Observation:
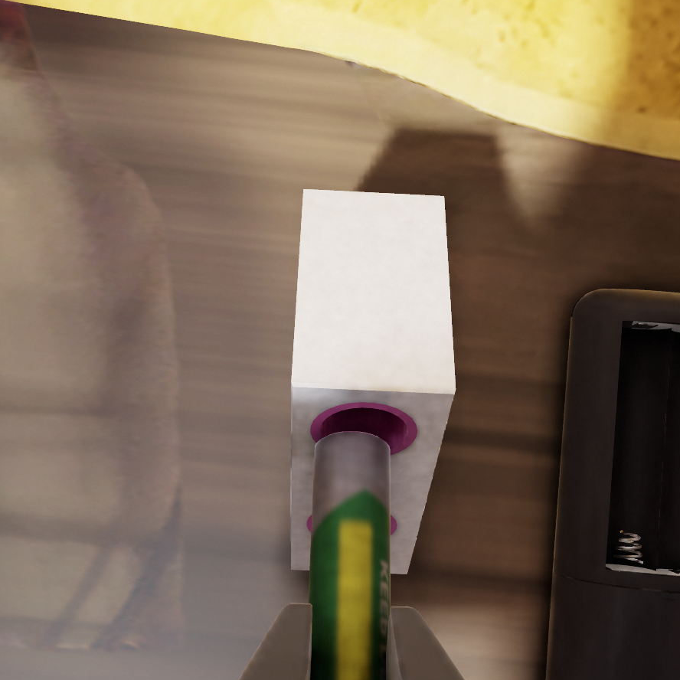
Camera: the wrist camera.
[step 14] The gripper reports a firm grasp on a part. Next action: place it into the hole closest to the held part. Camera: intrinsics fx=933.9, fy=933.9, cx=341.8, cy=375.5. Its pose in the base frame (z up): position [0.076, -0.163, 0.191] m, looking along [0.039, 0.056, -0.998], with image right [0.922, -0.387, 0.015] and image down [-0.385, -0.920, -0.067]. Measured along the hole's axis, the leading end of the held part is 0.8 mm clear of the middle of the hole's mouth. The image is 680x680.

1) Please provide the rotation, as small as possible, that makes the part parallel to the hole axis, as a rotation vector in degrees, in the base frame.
[-5, 2, 0]
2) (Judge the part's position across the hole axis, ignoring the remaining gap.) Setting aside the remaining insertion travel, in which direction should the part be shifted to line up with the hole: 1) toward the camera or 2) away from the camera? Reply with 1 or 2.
1
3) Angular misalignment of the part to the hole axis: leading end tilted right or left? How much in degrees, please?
0°
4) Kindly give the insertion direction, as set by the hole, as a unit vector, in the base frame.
[0.36, 0.78, -0.52]
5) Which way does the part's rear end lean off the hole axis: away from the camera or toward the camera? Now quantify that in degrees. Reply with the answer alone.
Away, 5°
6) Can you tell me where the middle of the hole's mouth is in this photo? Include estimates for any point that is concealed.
[363, 431]
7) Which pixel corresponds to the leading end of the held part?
[352, 445]
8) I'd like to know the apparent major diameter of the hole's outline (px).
88 px
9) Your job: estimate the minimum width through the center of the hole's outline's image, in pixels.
46 px
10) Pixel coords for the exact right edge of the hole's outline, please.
[407, 432]
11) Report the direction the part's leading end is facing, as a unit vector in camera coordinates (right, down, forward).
[0.02, -0.87, 0.50]
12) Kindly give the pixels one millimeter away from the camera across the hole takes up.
3.9
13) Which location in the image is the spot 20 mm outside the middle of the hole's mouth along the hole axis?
[362, 570]
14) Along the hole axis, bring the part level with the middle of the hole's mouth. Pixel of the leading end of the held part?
[352, 440]
